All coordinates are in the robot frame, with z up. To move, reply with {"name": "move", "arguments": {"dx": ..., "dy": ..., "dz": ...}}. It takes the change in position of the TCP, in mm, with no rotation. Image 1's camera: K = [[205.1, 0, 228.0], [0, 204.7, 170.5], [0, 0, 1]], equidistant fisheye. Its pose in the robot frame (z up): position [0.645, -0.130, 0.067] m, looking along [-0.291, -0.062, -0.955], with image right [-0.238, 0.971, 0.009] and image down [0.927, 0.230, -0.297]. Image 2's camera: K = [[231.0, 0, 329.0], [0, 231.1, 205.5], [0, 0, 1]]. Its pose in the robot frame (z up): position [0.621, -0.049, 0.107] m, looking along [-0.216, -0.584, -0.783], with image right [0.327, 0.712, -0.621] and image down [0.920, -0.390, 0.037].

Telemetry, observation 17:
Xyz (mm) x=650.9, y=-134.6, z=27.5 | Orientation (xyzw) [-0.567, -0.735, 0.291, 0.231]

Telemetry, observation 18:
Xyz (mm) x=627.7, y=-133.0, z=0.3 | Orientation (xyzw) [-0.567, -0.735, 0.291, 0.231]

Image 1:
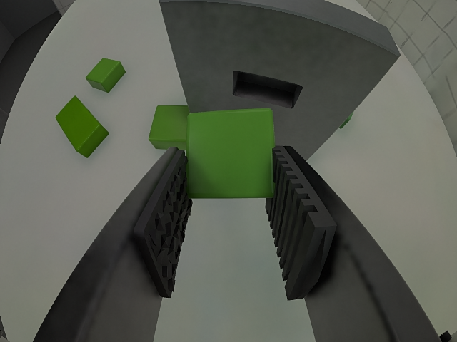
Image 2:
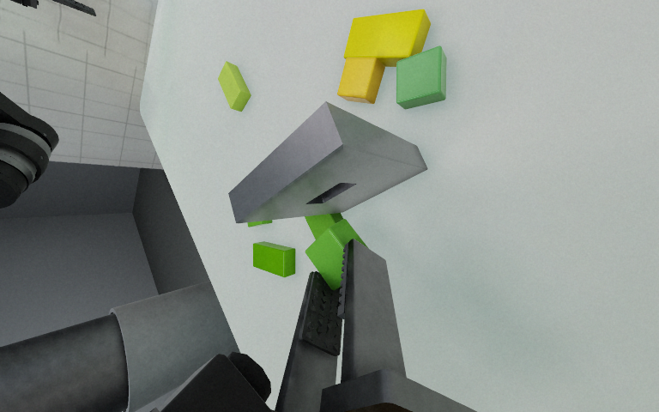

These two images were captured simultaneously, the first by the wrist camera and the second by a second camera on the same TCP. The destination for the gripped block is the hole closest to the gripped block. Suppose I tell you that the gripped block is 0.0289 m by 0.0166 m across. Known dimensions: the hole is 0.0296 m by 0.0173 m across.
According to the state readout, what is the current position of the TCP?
x=627.7, y=-133.0, z=0.3
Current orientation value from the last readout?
[-0.567, -0.735, 0.291, 0.231]
